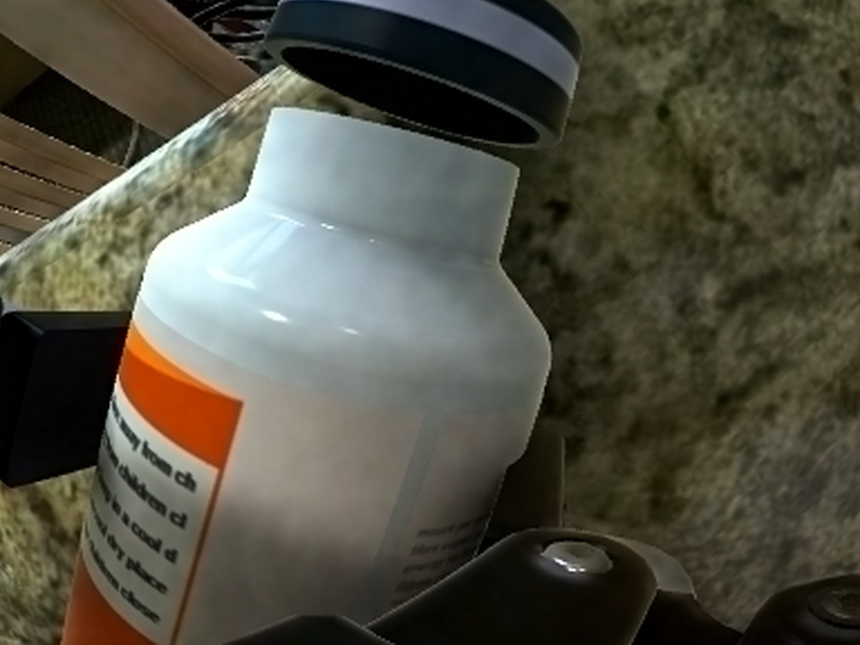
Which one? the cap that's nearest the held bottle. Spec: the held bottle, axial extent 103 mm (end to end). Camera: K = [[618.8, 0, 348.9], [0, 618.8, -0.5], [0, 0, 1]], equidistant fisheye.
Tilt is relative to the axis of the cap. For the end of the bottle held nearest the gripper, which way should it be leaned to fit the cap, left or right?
left
